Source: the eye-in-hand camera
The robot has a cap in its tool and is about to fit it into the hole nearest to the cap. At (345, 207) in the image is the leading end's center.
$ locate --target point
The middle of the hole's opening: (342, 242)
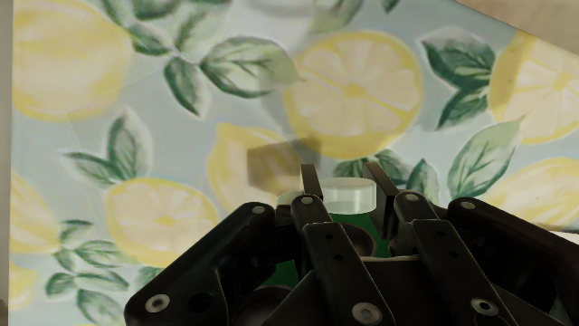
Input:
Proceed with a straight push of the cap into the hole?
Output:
Not yet. Swing the cap's back end 4 degrees right and 20 degrees to the near side, pivoting on its leading end. Shift the cap 3.0 mm to the far side. Then push it straight in.
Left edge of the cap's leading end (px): (315, 206)
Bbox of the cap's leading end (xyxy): [315, 200, 376, 214]
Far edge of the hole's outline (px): (343, 223)
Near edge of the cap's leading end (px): (344, 215)
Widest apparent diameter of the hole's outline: 62 px
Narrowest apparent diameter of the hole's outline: 40 px
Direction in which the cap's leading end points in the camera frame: [0.03, 0.99, 0.11]
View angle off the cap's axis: 76 degrees
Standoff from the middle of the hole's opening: 23.3 mm
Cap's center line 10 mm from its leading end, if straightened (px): (346, 188)
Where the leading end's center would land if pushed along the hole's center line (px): (342, 246)
